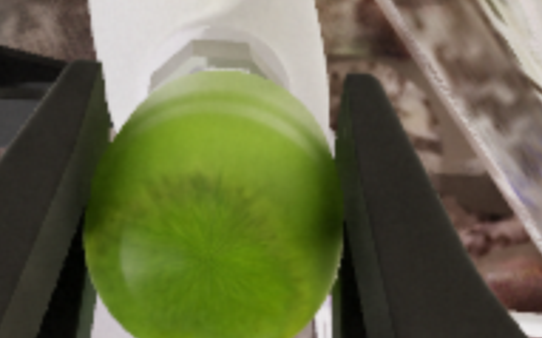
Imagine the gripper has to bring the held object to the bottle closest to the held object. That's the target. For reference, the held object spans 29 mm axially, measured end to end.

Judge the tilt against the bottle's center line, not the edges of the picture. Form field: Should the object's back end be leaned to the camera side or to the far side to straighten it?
The back end should be leaned 4° to the far side.
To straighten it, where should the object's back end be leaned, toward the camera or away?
It should be leaned away from the camera.
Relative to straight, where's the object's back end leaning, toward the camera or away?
It's leaning toward the camera.
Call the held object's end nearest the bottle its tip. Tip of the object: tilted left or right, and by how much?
Right by 3°
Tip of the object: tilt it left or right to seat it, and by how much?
Left by 3°
